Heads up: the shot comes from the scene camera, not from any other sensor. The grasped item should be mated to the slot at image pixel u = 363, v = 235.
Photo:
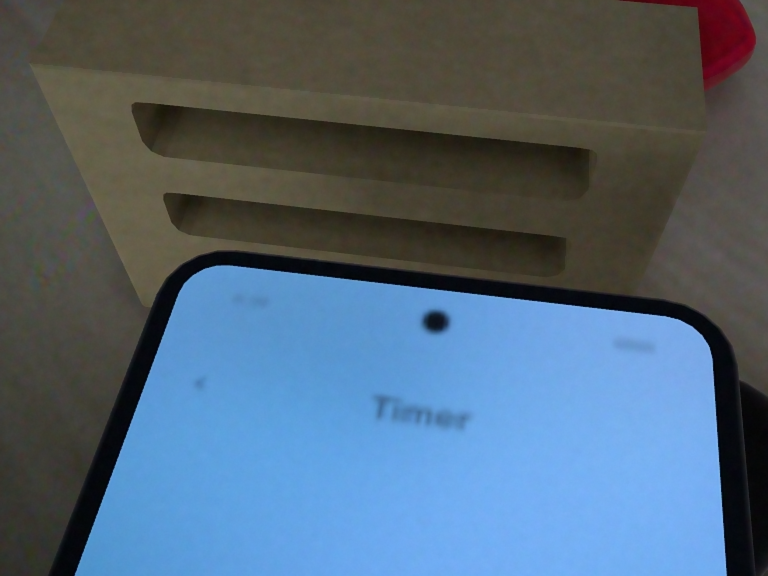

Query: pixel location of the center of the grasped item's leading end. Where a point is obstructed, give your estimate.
(443, 290)
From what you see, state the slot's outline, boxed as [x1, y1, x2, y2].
[160, 191, 574, 279]
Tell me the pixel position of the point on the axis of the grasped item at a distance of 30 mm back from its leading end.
(411, 499)
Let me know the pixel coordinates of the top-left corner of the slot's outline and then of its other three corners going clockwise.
(160, 191), (574, 238), (561, 279), (175, 233)
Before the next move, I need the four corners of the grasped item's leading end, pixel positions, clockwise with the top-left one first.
(202, 241), (703, 298), (682, 340), (216, 284)
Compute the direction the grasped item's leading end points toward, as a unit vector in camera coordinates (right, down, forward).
[0.16, -0.81, 0.56]
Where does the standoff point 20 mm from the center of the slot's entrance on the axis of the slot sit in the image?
(345, 325)
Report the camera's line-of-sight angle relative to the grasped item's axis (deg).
55°
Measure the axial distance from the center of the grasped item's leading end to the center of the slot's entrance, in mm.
31 mm
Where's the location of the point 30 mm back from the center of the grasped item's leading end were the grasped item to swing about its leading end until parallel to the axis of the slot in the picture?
(414, 501)
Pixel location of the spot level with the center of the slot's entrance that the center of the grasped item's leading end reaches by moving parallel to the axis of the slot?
(465, 128)
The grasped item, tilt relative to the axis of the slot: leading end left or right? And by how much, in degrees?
right, 1°
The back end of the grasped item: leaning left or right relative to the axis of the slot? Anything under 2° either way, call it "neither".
neither
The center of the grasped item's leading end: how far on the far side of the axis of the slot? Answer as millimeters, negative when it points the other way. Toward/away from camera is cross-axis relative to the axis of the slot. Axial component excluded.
-33
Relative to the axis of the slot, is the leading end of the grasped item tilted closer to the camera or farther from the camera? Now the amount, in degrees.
farther, 1°
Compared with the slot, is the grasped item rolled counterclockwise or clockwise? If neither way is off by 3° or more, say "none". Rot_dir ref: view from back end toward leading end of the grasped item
none
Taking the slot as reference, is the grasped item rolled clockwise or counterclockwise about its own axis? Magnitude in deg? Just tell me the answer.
counterclockwise, 1°
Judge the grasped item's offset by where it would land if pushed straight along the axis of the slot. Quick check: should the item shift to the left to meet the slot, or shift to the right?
It should shift to the left.
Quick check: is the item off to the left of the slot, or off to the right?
It's off to the right.
